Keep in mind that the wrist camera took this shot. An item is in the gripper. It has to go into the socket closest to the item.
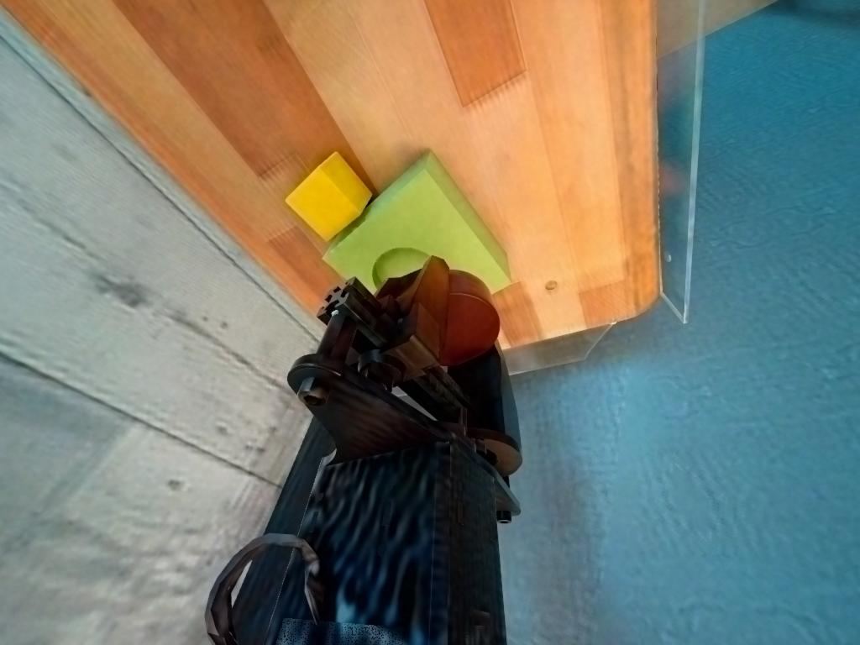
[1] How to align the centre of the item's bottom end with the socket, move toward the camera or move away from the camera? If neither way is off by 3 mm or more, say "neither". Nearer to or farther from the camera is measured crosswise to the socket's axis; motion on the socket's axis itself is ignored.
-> away
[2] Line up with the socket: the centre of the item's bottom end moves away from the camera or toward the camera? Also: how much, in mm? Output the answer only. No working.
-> away, 18.6 mm
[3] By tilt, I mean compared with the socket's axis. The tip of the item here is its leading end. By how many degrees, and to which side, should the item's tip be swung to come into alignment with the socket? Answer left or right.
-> 7 degrees, right
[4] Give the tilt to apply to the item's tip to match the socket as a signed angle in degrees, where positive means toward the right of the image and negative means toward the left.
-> +7°
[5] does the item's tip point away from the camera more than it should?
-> yes
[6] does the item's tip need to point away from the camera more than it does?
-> no
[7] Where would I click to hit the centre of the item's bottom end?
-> (446, 308)
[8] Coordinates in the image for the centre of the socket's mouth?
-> (407, 279)
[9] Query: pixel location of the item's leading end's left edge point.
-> (400, 304)
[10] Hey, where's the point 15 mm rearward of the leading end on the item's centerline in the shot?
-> (449, 331)
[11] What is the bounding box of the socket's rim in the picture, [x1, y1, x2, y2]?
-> [372, 247, 443, 307]
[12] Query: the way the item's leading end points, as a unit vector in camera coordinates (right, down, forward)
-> [-0.05, -0.65, 0.76]
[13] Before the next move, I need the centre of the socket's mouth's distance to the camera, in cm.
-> 17.8 cm
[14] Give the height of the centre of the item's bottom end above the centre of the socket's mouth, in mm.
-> 41.3 mm
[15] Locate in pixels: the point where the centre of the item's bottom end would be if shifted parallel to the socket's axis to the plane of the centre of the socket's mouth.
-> (450, 258)
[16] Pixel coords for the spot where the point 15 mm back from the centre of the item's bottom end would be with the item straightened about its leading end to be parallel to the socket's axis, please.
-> (444, 332)
